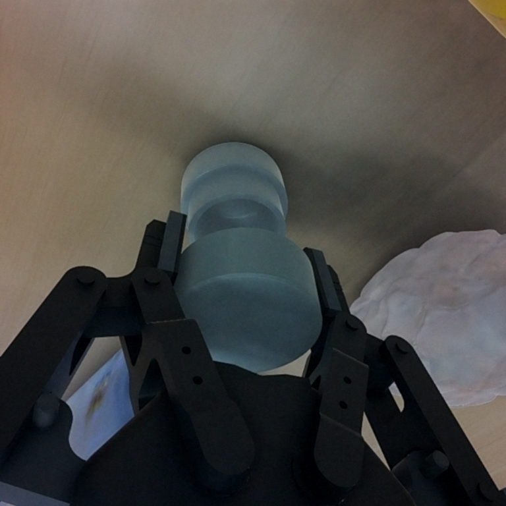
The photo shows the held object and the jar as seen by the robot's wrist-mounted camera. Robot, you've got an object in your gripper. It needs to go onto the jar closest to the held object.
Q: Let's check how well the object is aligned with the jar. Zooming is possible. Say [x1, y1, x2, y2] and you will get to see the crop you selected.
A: [130, 90, 400, 360]
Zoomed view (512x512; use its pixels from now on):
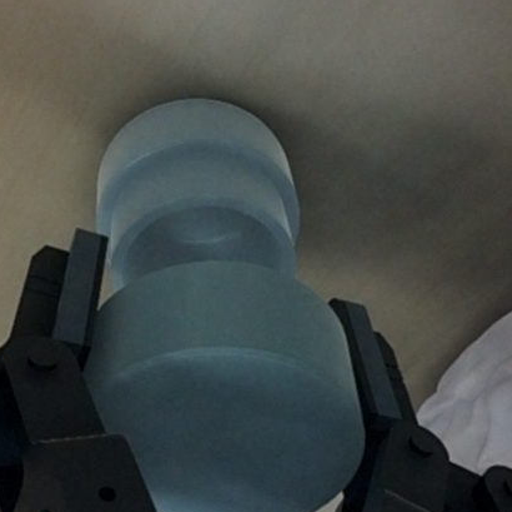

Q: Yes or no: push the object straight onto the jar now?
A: No. Swing the object's rear end 3° right, pivoting on its leading end. Move the object 5.3 mm farther from the camera. Then push it straight on.

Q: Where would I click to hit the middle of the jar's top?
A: (204, 273)

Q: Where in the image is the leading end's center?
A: (214, 364)

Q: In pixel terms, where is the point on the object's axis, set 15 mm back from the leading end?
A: (216, 422)

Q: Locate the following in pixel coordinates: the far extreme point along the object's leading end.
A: (223, 449)

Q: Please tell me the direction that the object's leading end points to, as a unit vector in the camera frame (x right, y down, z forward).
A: [-0.04, -0.66, 0.75]

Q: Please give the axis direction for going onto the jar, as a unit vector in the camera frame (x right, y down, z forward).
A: [-0.10, -0.66, 0.75]

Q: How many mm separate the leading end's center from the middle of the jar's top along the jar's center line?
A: 35.8 mm

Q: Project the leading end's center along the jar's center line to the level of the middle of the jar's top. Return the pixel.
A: (202, 255)

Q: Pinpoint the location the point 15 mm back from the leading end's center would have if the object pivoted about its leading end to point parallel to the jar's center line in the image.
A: (220, 421)

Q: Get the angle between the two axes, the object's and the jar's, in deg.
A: 3
